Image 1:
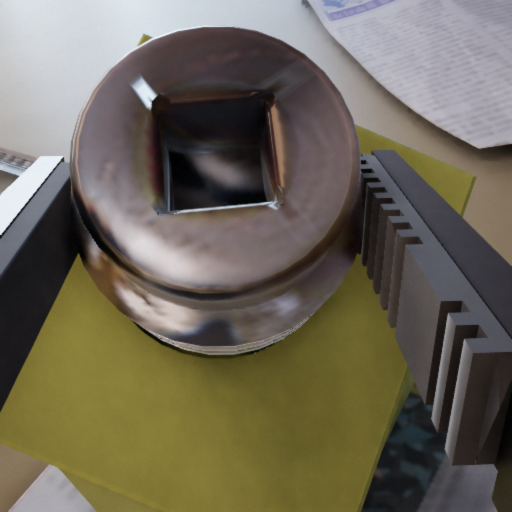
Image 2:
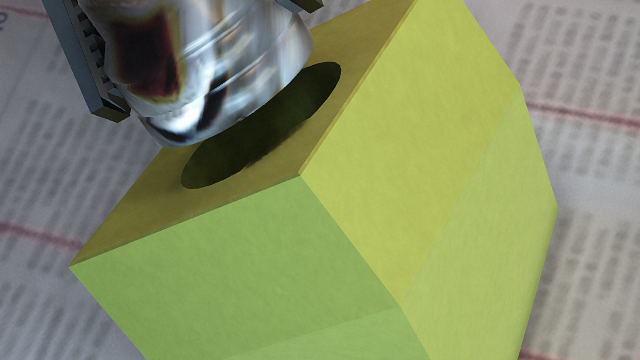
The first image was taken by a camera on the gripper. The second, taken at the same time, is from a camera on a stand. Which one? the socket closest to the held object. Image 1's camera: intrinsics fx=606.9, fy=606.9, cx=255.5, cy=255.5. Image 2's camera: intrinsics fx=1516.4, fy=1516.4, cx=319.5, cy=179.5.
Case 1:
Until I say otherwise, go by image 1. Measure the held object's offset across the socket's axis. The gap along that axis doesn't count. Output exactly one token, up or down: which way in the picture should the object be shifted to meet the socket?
up

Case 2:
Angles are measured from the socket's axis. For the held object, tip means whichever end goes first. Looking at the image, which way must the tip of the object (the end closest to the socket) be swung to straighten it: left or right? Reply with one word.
left

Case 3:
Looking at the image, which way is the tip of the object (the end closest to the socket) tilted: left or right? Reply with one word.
right
